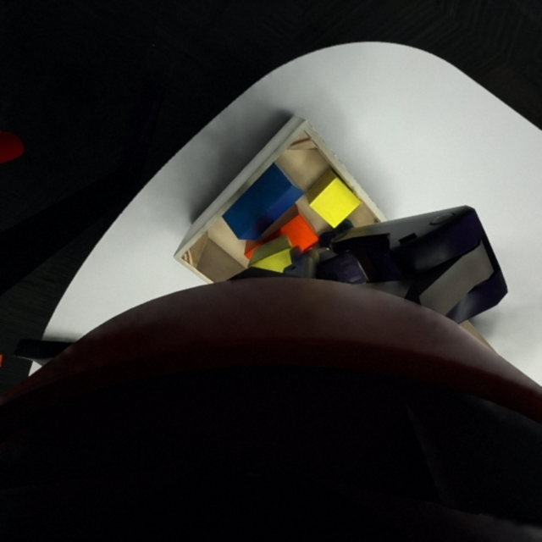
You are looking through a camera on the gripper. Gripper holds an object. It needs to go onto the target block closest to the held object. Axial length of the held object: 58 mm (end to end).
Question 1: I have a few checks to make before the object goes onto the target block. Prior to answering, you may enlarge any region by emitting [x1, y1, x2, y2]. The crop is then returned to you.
[210, 190, 350, 330]
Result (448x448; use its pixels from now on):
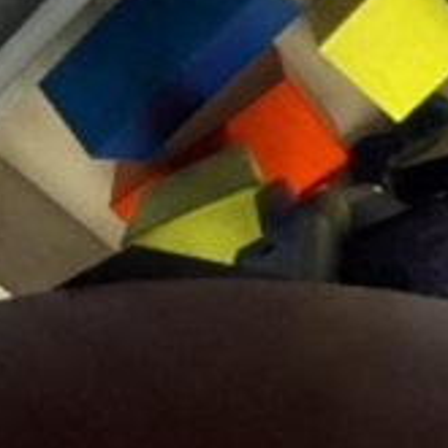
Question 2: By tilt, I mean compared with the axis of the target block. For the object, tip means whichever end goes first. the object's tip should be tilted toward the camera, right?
yes
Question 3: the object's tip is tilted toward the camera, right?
no
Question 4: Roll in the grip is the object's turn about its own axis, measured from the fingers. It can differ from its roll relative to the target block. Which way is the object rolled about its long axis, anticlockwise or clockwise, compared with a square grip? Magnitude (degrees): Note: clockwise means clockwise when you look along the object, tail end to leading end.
clockwise, 5 degrees
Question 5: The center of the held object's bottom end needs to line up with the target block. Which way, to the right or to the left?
right
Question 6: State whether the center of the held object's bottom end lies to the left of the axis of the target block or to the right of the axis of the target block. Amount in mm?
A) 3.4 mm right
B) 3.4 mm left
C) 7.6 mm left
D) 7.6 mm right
B
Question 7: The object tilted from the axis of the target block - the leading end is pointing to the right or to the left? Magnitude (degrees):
0 degrees
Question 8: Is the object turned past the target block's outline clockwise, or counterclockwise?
clockwise
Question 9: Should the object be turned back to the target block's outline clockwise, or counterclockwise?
counterclockwise
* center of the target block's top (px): (227, 183)
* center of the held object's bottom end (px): (216, 216)
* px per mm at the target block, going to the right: 3.8
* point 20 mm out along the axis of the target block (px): (230, 219)
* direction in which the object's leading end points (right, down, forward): [0.01, -0.24, 0.97]
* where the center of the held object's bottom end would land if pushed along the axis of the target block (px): (214, 184)
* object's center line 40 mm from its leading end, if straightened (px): (223, 306)
